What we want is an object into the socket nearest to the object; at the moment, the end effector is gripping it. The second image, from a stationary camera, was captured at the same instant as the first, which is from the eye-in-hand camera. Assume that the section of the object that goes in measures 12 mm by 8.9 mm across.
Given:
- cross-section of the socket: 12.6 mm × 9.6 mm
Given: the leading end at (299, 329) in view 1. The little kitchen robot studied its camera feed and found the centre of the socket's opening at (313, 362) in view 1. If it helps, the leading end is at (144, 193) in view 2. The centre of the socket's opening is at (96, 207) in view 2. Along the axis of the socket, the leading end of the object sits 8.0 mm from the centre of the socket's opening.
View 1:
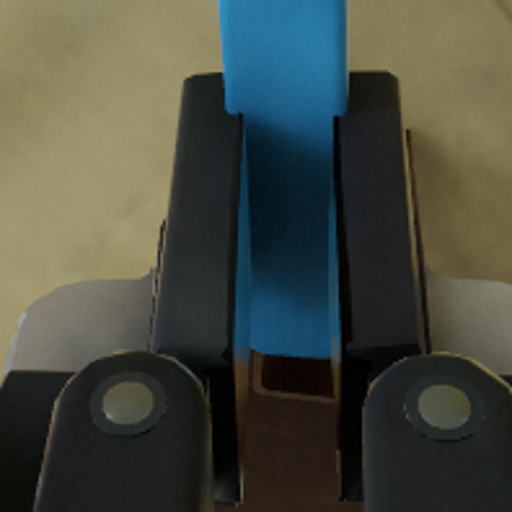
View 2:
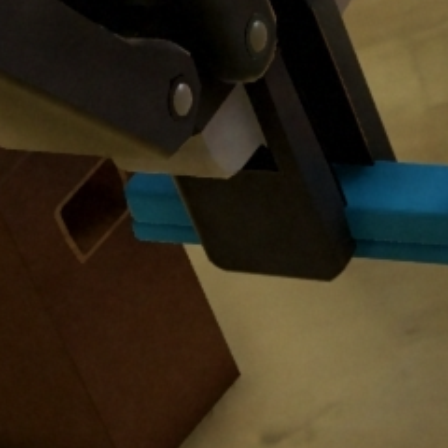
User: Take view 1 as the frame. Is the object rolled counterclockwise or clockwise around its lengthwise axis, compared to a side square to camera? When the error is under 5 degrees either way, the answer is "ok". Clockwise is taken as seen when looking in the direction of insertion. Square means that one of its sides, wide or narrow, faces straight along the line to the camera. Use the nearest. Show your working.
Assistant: Across its leading end, its midline runs from (250, 325) to (349, 333)
Square to the camera, that would run from (250, 330) to (349, 328)
So it's rolled about 8° clockwise
Answer: clockwise
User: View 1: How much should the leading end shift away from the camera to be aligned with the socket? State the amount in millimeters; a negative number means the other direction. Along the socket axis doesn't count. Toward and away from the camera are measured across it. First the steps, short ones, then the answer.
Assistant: View 1: leading end at (299, 329), socket at (313, 362)
View 2: leading end at (144, 193), socket at (96, 207)
Let g be the gap along the axis, d the offset away from view 1's camera, and s the offset to the right in view 1
s ≈ -2.5 mm
In view 1 it looks 3.2 mm out along the axis: 0.64 g + 0.77 d + 0.01 s = 3.2
In view 2 it looks -3.5 mm across the axis (down is positive): 0.78 d + 0.63 s = -3.5
Solving: g = 8.0 mm, d = -2.5 mm
Answer: 2.5
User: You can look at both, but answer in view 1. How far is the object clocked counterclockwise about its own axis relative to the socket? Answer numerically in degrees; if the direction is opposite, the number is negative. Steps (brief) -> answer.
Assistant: Across its leading end, its midline runs from (250, 325) to (349, 333)
Matched to the socket, that would run from (250, 329) to (349, 329)
So it's rolled about 6° clockwise
Answer: -6
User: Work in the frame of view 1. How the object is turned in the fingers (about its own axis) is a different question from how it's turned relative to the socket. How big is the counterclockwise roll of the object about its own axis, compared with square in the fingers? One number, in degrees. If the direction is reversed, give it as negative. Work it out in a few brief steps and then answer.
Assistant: Across its leading end, its midline runs from (250, 325) to (349, 333)
Square in the fingers, that would run from (250, 329) to (349, 329)
So it's rolled about 5° clockwise
Answer: -5
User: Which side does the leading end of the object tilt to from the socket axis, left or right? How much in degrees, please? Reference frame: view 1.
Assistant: 11 degrees right
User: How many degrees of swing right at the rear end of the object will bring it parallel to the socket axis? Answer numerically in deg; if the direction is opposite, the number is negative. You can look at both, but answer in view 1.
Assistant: 11
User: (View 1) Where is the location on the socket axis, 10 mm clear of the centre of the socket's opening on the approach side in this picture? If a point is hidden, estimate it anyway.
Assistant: (327, 308)
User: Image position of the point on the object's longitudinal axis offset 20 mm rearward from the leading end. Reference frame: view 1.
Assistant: (294, 204)
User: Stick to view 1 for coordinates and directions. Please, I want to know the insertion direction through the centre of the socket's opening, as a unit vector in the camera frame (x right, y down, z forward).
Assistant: [-0.11, 0.80, 0.59]
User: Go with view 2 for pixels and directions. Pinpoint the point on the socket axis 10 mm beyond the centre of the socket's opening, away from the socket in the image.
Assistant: (147, 219)
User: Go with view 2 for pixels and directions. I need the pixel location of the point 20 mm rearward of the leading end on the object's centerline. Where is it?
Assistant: (264, 202)
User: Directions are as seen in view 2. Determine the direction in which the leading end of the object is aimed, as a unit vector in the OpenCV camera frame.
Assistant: [-0.80, -0.06, 0.60]
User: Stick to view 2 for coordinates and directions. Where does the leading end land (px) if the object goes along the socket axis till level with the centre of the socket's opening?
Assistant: (103, 183)
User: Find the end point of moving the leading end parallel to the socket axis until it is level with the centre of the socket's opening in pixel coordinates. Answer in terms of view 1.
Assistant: (289, 373)
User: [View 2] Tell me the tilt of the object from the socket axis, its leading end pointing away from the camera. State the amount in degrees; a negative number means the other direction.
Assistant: -7
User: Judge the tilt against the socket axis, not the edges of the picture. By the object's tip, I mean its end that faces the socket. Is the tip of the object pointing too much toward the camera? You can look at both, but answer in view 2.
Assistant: Yes
